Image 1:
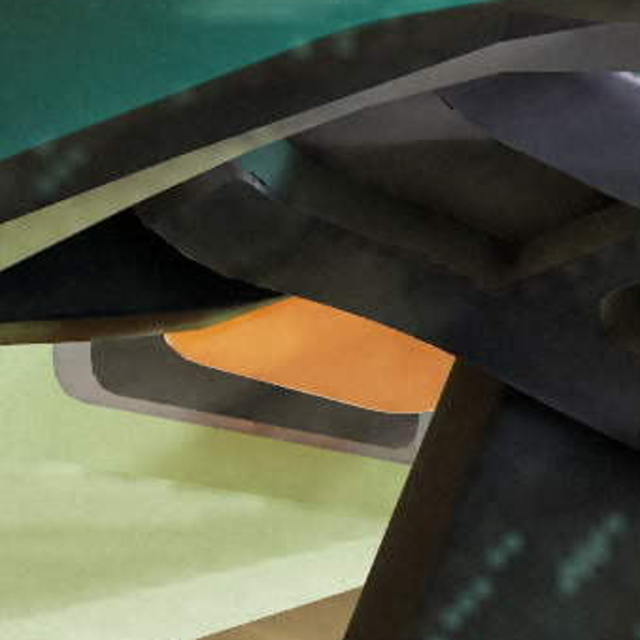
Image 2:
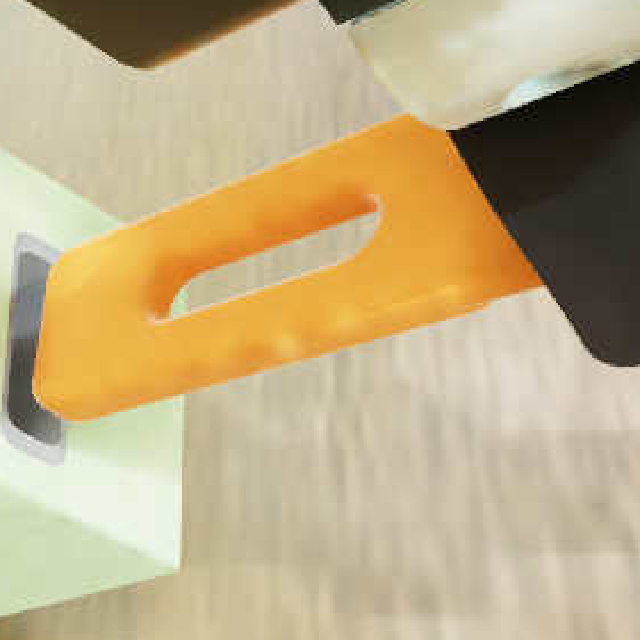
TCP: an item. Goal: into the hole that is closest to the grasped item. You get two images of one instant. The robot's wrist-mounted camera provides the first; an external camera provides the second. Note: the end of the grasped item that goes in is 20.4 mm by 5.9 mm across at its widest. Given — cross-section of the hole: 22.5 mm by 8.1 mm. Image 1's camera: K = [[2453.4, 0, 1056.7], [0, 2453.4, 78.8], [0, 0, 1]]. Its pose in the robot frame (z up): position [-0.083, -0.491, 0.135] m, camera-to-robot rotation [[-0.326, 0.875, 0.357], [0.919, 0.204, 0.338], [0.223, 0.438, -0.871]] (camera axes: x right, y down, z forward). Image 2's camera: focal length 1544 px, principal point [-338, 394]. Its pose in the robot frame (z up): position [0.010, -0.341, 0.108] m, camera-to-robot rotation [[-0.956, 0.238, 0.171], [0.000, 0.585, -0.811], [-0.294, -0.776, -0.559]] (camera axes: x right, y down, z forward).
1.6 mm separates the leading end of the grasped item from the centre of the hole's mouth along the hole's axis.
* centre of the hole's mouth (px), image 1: [265, 357]
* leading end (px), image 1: [281, 346]
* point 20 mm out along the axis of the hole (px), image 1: [484, 266]
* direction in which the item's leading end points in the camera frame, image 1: [-0.81, 0.32, 0.49]
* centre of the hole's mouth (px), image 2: [39, 346]
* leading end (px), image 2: [52, 341]
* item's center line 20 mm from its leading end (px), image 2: [204, 288]
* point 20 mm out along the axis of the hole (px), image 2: [186, 282]
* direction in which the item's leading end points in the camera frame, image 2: [-0.55, 0.24, 0.80]
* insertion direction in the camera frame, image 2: [-0.54, 0.30, 0.79]
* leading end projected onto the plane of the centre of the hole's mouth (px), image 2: [41, 346]
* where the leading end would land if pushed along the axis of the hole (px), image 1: [264, 353]
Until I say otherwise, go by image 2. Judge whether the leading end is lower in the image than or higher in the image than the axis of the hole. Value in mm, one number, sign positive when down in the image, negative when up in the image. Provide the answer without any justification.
0.1
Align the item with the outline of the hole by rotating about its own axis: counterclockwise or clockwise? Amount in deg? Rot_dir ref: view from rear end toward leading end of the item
1° counterclockwise
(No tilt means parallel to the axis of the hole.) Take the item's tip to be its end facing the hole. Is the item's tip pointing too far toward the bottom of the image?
No
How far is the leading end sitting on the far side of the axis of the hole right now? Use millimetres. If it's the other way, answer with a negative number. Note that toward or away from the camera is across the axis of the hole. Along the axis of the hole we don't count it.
0.2
